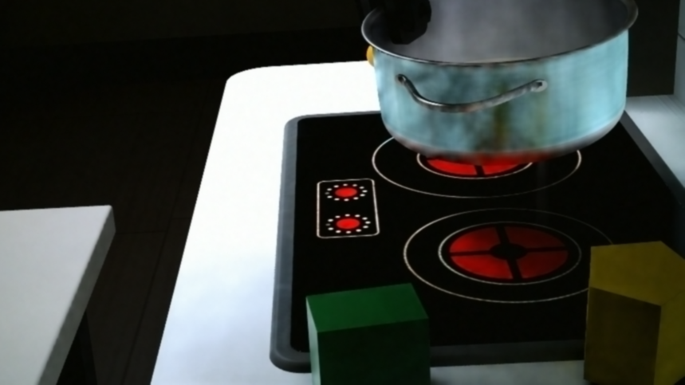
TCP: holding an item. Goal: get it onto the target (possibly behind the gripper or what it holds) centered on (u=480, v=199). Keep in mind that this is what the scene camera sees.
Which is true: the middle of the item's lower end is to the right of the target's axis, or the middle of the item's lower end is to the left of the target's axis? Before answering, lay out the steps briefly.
Leading end at (501, 121), target at (480, 199)
Gap along the axis ≈ 38.8 mm
Pushed straight on, it lands at (501, 197)
Its miss has a component of 21.2 px to the right
Scale that way ≈ 2.11 px/mm
Offset = 21.2 / 2.11 = 10.0 mm
Answer: Right
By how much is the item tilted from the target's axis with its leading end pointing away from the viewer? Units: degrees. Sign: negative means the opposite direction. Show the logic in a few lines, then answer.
If it were straight, the item would be seen about 70° from end-on
It's seen about 66° from end-on
Its back end leans 70 - 66 = 4° toward the viewer, so its leading end points away from the viewer
Answer: 4
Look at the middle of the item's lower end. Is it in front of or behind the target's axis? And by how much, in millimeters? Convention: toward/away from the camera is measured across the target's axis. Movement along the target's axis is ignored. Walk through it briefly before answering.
Leading end at (501, 121), target at (480, 199)
Gap along the axis ≈ 38.8 mm
Pushed straight on, it lands at (501, 197)
Its miss has a component of 2.0 px away from the viewer
Scale that way ≈ 0.84 px/mm
Offset = 2.0 / 0.84 = 2.4 mm
Answer: 2.4 mm behind
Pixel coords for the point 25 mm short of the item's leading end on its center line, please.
(499, 72)
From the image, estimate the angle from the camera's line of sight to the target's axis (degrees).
66
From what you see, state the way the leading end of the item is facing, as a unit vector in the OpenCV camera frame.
[0.13, 0.90, 0.42]
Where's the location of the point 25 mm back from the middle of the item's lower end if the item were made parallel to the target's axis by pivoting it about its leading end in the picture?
(501, 70)
